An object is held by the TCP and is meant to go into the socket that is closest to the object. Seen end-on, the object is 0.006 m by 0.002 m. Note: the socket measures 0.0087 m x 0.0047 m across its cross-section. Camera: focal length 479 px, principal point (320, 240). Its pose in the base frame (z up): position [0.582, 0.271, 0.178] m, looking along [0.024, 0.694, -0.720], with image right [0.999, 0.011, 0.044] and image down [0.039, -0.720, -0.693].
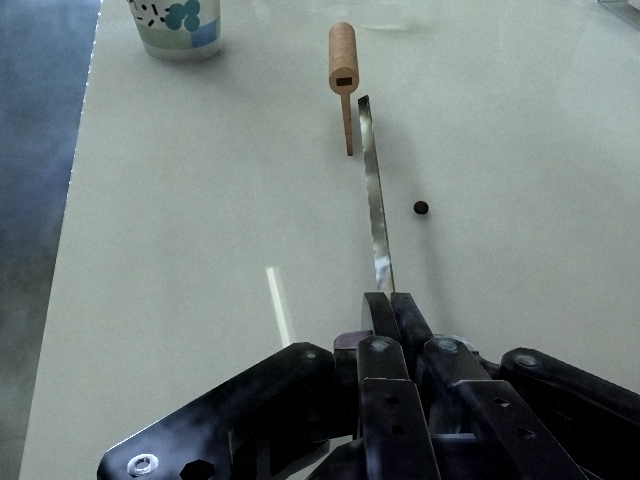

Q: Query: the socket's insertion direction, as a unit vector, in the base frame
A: [0.00, 1.00, 0.00]
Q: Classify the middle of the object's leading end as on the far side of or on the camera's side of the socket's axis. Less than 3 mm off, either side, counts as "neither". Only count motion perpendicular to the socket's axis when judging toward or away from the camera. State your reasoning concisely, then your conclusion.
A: Leading end at (363, 98), socket at (344, 81)
Gap along the axis ≈ 7.3 mm
Pushed straight in, it lands at (362, 91)
Its miss has a component of 11.7 px away from the camera
Scale that way ≈ 1.67 px/mm
Offset = 11.7 / 1.67 = 7.0 mm
Answer: far side
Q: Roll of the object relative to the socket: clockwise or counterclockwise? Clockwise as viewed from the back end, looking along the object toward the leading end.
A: counterclockwise
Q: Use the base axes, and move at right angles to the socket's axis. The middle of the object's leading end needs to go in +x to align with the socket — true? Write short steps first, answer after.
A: Move right ≈ -9.7 mm, along [0.99, 0.00, 0.16]
Move away from the camera ≈ -7.0 mm, along [0.16, 0.00, -0.99]
x: -9.7 × 0.99 + -7.0 × 0.16 = -10.7 mm
Answer: no
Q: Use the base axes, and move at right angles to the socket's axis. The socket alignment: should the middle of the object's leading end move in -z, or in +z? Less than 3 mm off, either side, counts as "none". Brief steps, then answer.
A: Move right ≈ -9.7 mm, along [0.99, 0.00, 0.16]
Move away from the camera ≈ -7.0 mm, along [0.16, 0.00, -0.99]
z: -9.7 × 0.16 + -7.0 × -0.99 = 5.4 mm
Answer: +z
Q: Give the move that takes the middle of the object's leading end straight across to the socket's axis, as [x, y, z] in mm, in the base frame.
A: [-10.7, 0.0, 5.3]
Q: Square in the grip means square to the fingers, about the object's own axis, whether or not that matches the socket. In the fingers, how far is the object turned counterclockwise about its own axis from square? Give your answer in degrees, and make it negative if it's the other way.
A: 35
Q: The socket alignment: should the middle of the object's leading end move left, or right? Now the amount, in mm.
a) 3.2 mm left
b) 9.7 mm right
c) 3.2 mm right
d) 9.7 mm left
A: d
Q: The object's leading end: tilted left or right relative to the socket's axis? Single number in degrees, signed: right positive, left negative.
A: -1
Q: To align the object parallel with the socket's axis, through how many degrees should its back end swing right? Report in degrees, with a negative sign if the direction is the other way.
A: -1
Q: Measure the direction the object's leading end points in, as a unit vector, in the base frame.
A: [-0.01, 1.00, 0.00]
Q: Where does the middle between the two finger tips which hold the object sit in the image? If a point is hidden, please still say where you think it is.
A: (384, 317)
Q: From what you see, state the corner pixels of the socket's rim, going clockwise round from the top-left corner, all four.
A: (335, 78), (351, 76), (352, 84), (336, 86)
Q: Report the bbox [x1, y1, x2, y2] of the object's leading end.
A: [357, 94, 368, 102]
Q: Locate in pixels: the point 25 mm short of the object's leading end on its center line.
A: (366, 123)
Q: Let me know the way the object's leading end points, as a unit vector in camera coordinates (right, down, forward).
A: [0.00, -0.72, 0.69]
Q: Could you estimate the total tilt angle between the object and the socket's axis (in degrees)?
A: 1
